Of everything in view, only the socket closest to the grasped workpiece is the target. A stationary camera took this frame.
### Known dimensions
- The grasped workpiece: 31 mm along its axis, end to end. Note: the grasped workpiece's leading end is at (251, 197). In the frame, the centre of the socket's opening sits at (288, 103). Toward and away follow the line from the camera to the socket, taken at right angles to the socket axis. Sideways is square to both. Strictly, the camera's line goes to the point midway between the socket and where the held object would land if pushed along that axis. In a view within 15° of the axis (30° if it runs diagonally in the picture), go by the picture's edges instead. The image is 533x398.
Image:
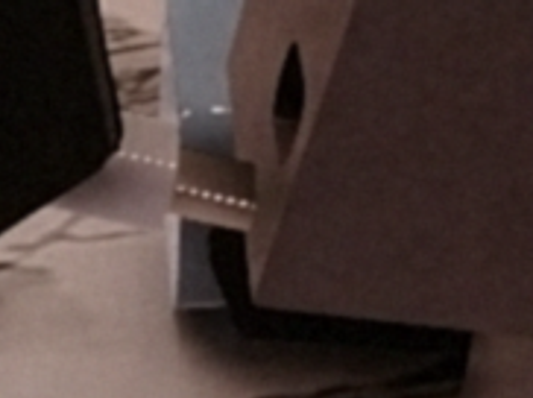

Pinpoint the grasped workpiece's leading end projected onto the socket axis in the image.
(271, 101)
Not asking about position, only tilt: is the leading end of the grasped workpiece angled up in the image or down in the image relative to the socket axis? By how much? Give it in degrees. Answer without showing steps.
Down, 6 deg
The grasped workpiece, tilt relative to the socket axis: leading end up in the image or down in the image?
Down
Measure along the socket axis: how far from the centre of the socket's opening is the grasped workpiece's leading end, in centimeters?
0.1 cm
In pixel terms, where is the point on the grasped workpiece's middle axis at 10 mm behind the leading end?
(136, 170)
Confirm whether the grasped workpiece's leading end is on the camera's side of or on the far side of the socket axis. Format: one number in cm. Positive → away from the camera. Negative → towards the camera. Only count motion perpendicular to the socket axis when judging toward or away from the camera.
0.0
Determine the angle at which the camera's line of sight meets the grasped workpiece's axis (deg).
79 deg
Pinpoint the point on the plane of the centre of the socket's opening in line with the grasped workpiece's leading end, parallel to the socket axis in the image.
(268, 199)
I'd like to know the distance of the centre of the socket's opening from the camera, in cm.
14.5 cm
